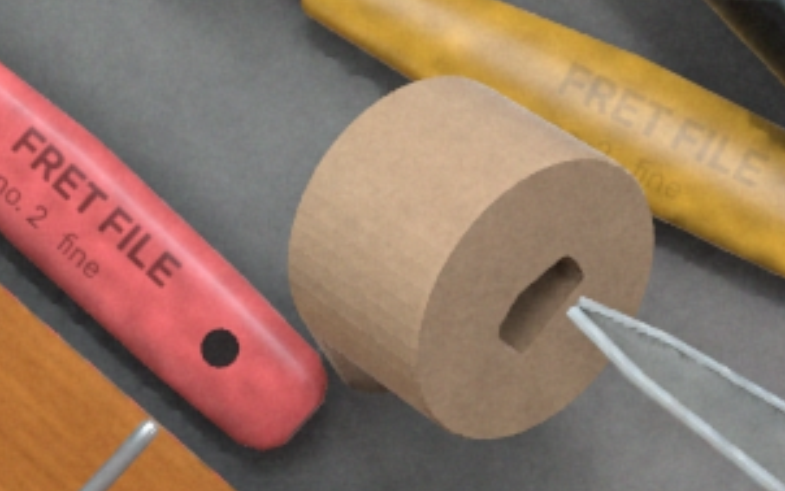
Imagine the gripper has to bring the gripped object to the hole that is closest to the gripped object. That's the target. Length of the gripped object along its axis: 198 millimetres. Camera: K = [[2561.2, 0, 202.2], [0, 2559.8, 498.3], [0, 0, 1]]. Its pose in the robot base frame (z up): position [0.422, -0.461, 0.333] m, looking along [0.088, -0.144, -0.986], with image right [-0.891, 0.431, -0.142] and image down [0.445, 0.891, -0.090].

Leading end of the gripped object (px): [574, 306]
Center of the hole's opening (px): [538, 302]
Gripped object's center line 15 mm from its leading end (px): [678, 377]
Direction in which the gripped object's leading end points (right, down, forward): [-0.61, -0.52, 0.59]
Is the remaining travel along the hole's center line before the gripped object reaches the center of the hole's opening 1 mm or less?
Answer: No
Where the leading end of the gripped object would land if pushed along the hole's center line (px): [520, 271]
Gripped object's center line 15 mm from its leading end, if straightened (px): [674, 371]
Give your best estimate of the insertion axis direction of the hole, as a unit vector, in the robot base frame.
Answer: [0.35, -0.77, -0.53]
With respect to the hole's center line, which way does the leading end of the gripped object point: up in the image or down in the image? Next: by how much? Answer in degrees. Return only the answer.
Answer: 1° up
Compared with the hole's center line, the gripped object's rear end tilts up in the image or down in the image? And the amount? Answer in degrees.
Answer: 1° down
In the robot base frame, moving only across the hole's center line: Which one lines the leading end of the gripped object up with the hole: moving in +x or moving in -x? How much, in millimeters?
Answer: 0.5 mm -x
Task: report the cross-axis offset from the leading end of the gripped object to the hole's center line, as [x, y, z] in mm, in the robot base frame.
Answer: [-0.5, 3.1, -4.8]
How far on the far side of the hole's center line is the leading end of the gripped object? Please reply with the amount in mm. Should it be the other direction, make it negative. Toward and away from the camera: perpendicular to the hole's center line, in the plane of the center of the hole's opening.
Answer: -5.5
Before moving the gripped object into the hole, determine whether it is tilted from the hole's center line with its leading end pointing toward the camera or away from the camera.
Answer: Toward
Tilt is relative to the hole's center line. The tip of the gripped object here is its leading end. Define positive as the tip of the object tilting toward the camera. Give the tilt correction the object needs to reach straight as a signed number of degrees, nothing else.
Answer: -5
